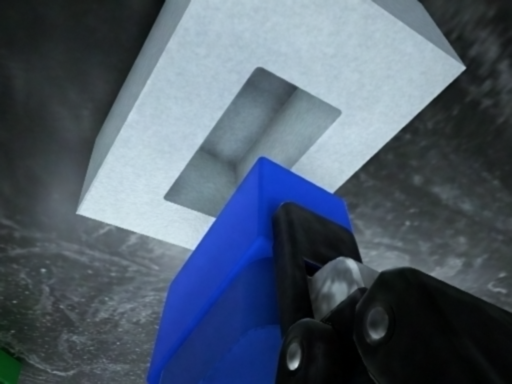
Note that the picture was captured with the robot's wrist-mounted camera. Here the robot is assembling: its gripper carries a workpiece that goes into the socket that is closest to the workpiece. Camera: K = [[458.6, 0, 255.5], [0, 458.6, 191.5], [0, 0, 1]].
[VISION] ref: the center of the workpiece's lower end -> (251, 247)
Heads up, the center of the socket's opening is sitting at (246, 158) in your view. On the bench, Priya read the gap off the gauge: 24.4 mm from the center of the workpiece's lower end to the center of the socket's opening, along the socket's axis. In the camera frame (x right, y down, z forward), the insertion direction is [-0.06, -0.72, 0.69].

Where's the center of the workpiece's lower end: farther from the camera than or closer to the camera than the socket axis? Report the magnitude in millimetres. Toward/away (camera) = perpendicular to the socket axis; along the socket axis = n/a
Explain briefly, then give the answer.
Leading end at (251, 247), socket at (246, 158)
Gap along the axis ≈ 24.4 mm
Pushed straight in, it lands at (247, 194)
Its miss has a component of 35.4 px farther from the camera
Scale that way ≈ 2.0 px/mm
Offset = 35.4 / 2.0 = 17.7 mm
=> farther, 17.7 mm
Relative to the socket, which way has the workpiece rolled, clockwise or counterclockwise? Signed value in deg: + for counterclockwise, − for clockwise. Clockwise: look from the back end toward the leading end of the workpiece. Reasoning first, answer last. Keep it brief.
Across its leading end, its midline runs from (209, 227) to (290, 266)
Matched to the socket, that would run from (209, 227) to (289, 267)
So it's rolled about 1° counterclockwise
=> 1
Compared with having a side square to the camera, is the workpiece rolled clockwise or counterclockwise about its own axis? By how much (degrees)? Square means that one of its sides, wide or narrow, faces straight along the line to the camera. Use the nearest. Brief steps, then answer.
Across its leading end, its midline runs from (209, 227) to (290, 266)
Square to the camera, that would run from (203, 245) to (298, 249)
So it's rolled about 29° clockwise
=> clockwise, 29°
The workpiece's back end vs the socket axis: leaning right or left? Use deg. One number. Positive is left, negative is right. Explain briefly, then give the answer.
Leading end at (251, 247)
30 mm back along its center line: (248, 317)
If it were straight, that would be at (256, 331)
The difference has a component of 7.1 px left
At about 3.54 px/mm, that's 7.1 / 3.54 = 2.0 mm
Its back end leans asin(2.0 / 30) = 4° that way, so its leading end points right
=> 4
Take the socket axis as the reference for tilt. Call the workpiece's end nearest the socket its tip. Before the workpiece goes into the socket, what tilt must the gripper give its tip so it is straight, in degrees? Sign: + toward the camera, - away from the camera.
+14°
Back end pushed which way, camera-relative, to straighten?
Away from the camera.
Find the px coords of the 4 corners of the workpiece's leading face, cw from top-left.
(260, 154), (347, 201), (243, 320), (167, 287)
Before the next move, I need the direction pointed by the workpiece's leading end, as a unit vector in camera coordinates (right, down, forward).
[0.01, -0.54, 0.84]
